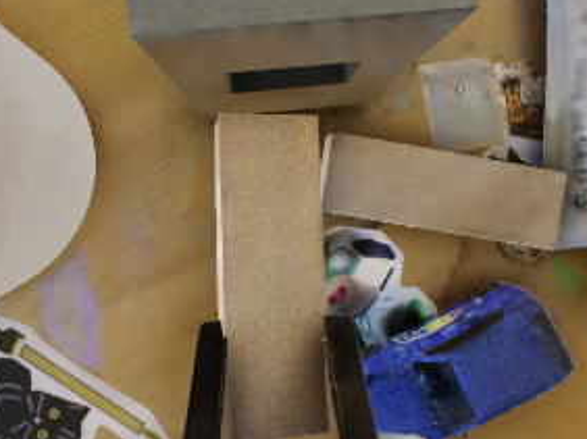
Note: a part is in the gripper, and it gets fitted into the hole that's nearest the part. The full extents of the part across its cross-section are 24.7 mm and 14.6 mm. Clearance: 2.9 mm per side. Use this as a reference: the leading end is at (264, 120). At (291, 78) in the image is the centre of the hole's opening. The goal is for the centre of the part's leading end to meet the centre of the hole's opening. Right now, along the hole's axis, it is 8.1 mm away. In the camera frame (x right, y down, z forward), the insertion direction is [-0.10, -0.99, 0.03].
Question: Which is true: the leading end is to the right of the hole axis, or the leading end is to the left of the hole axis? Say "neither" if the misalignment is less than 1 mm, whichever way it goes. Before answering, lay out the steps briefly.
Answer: Leading end at (264, 120), hole at (291, 78)
Gap along the axis ≈ 8.1 mm
Pushed straight in, it lands at (261, 89)
Its miss has a component of 31.0 px left
Scale that way ≈ 4.01 px/mm
Offset = 31.0 / 4.01 = 7.7 mm
So: left
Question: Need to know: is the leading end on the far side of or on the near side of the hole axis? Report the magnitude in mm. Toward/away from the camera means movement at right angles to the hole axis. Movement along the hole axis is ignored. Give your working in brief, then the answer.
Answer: Leading end at (264, 120), hole at (291, 78)
Gap along the axis ≈ 8.1 mm
Pushed straight in, it lands at (261, 89)
Its miss has a component of 7.4 px to the far side
Scale that way ≈ 0.94 px/mm
Offset = 7.4 / 0.94 = 7.9 mm
So: 7.9 mm to the far side
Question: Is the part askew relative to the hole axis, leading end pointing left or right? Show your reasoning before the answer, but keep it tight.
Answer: Leading end at (264, 120)
50 mm back along its center line: (270, 318)
If it were straight, that would be at (284, 314)
The difference has a component of 13.3 px left
At about 3.98 px/mm, that's 13.3 / 3.98 = 3.3 mm
Its tail end leans asin(3.3 / 50) = 4° that way, so its leading end points right
So: right
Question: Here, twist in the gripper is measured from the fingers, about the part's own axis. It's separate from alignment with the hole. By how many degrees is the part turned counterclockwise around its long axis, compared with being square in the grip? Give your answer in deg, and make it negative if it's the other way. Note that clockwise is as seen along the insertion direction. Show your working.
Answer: Across its leading end, its midline runs from (216, 119) to (310, 120)
Square in the fingers, that would run from (216, 121) to (312, 118)
So it's rolled about 12° clockwise
So: -12
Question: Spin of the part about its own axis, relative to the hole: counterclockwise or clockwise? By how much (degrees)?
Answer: 10 degrees clockwise
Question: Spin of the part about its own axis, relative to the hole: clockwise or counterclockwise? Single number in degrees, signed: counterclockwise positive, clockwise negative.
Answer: -10
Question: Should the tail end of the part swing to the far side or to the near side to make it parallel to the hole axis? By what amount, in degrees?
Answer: 4 degrees to the far side
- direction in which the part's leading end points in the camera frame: [-0.04, -1.00, 0.09]
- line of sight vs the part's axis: 78 degrees
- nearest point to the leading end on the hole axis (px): (294, 112)
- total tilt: 5 degrees
